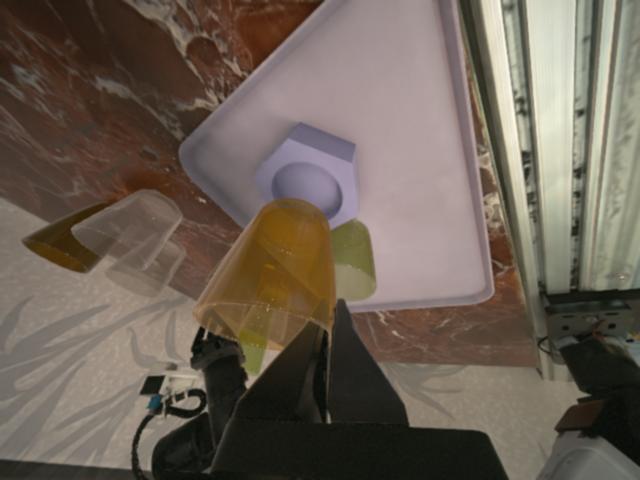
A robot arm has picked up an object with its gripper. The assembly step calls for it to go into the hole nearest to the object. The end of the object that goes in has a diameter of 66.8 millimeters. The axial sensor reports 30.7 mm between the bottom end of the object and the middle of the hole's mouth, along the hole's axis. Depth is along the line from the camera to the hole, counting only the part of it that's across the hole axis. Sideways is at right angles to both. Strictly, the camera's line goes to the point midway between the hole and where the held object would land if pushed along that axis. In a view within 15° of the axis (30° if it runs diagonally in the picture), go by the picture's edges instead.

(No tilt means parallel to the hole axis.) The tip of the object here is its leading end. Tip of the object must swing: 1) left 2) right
2
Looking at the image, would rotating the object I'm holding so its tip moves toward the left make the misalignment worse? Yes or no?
Yes
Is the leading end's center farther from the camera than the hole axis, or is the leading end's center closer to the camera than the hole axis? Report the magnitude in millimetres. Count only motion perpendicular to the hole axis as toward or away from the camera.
9 mm farther
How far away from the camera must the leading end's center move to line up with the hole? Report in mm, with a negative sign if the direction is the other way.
-9
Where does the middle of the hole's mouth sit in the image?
(306, 196)
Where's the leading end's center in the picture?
(294, 224)
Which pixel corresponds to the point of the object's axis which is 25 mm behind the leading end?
(289, 245)
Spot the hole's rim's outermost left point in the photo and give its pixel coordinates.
(272, 181)
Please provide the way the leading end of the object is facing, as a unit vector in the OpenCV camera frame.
[0.10, -0.75, 0.65]
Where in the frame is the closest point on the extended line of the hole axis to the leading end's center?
(297, 217)
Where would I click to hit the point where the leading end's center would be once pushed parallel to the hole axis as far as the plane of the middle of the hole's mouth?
(303, 203)
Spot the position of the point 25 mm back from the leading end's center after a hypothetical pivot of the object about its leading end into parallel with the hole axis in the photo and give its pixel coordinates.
(286, 245)
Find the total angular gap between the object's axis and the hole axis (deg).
6
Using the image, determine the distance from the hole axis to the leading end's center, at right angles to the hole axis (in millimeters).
9
